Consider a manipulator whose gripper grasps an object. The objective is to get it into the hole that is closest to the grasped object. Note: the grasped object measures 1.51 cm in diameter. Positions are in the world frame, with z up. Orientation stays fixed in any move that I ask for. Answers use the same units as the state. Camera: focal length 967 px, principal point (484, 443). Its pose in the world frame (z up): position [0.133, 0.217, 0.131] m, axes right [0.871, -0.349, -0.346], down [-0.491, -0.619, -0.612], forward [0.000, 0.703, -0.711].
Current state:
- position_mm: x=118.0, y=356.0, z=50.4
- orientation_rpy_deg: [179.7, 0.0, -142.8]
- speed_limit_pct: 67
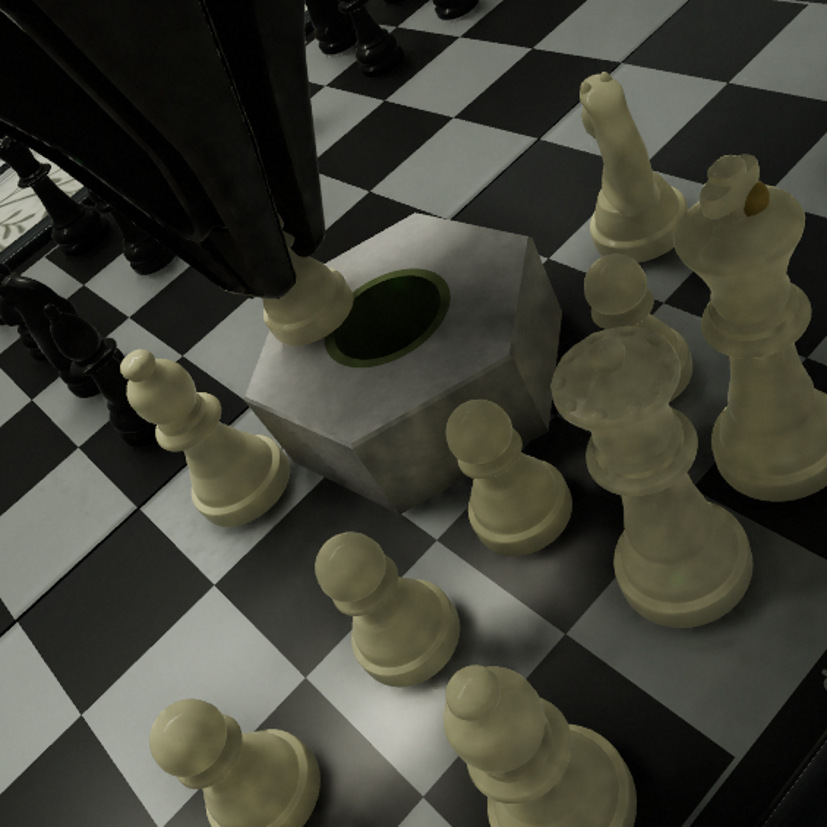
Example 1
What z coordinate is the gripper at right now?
50.4
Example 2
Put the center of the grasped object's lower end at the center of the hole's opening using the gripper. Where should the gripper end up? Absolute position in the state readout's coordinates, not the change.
x=128.7, y=345.5, z=50.4
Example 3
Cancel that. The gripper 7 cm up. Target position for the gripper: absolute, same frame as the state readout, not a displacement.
x=118.0, y=356.0, z=120.4
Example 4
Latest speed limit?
67%
